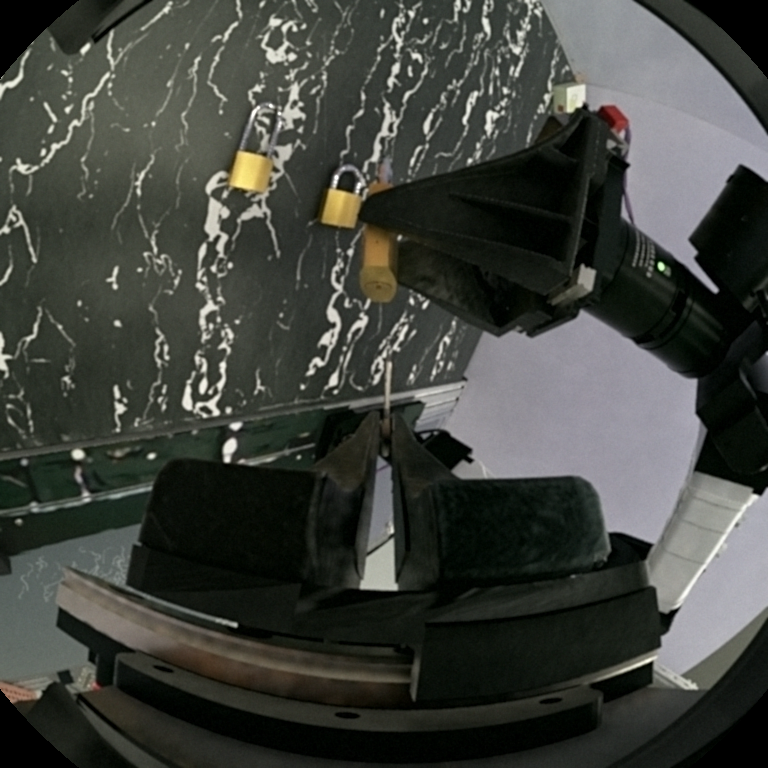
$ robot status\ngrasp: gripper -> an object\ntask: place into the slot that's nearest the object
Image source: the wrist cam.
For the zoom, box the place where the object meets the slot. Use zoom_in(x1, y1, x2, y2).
zoom_in(270, 250, 450, 430)
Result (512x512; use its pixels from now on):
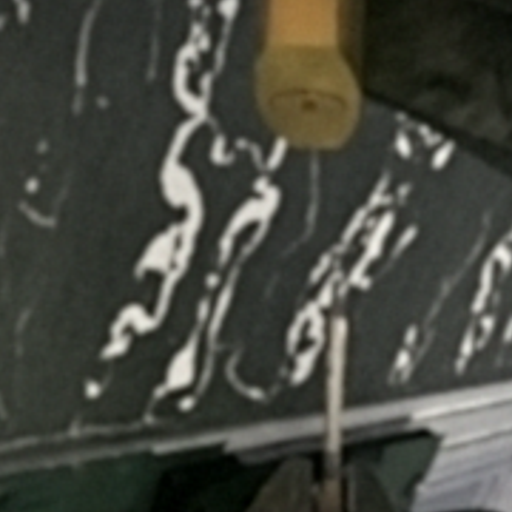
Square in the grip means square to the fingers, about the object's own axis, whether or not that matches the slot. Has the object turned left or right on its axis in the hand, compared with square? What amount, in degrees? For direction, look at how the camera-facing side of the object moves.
Unclear from this view: somewhere between 25° left and 12° right. I'd look again from closer, or from another side.
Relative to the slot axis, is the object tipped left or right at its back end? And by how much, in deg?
0°
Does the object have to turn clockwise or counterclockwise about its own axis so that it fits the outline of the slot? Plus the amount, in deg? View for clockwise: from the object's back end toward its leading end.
Unclear from this view: probably between 23° clockwise and 14° counterclockwise. I'd look again from closer, or from another side.
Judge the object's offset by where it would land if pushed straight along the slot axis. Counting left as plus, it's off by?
-6.0 mm
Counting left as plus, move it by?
6.0 mm
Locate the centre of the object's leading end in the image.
(337, 306)
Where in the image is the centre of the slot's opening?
(308, 105)
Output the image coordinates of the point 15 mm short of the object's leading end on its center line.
(333, 408)
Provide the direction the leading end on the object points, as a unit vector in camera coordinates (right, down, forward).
[0.04, -1.00, -0.08]
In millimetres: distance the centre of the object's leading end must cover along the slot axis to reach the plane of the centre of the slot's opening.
31.4 mm
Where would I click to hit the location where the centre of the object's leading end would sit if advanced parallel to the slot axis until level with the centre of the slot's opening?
(347, 103)
